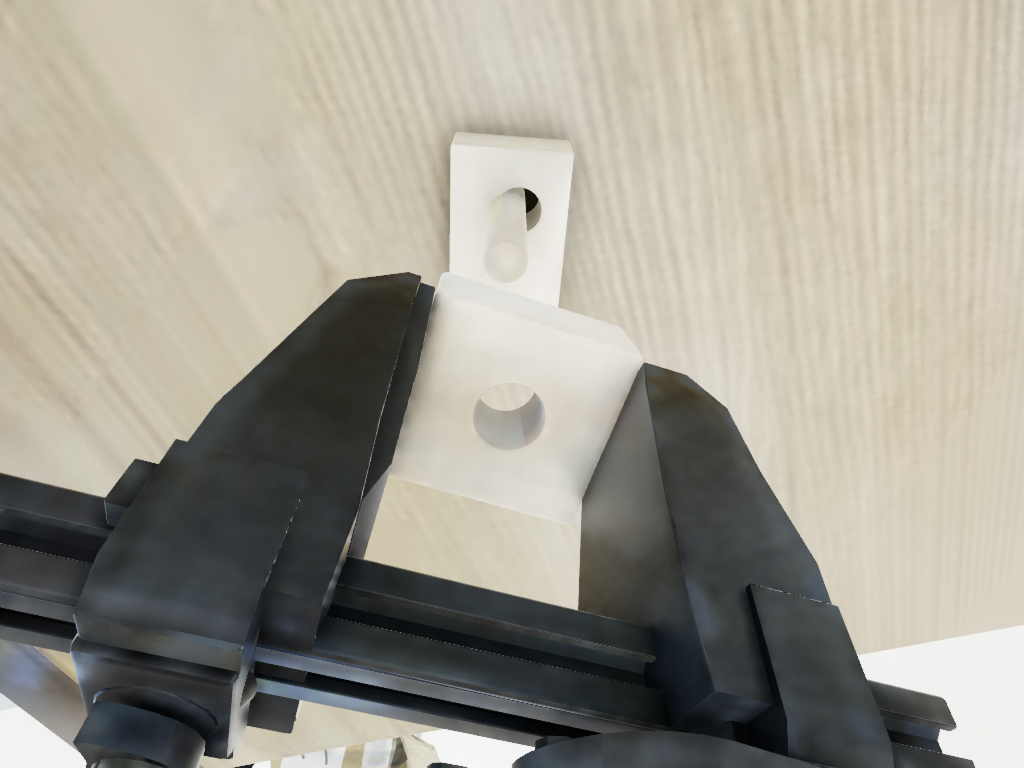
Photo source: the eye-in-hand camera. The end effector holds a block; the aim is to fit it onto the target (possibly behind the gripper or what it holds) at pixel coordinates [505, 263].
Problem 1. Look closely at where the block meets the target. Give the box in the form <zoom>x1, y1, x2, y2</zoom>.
<zoom>370, 190, 730, 550</zoom>
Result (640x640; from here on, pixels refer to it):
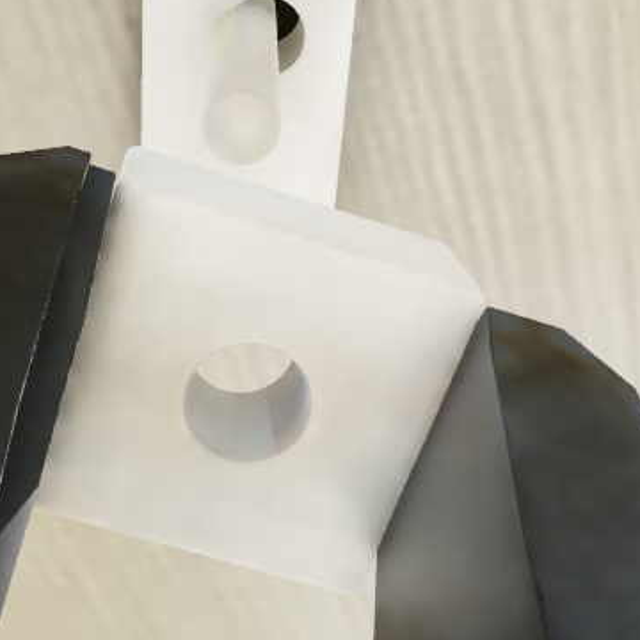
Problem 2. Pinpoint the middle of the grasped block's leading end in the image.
[242, 341]
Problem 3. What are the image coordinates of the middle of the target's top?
[240, 129]
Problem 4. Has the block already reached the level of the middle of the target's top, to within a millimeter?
No
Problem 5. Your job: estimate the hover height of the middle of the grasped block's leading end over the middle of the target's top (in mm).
34 mm
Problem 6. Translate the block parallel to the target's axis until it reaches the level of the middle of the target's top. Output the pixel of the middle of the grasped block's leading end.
[246, 186]
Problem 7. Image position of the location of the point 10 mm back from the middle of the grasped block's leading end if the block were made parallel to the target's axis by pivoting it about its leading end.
[240, 403]
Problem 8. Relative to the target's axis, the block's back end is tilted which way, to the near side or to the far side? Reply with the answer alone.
Near side
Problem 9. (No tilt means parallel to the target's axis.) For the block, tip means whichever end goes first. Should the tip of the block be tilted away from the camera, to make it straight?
No
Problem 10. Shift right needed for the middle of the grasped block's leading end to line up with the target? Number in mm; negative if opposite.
-1
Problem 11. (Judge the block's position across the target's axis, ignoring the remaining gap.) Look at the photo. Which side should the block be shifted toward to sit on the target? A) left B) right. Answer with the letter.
A
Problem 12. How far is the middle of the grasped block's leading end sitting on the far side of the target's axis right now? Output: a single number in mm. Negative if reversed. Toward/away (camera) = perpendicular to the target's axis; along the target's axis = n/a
7
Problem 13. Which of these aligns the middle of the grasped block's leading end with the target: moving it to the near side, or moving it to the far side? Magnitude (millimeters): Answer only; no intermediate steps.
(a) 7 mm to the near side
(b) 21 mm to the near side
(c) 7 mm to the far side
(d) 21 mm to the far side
a
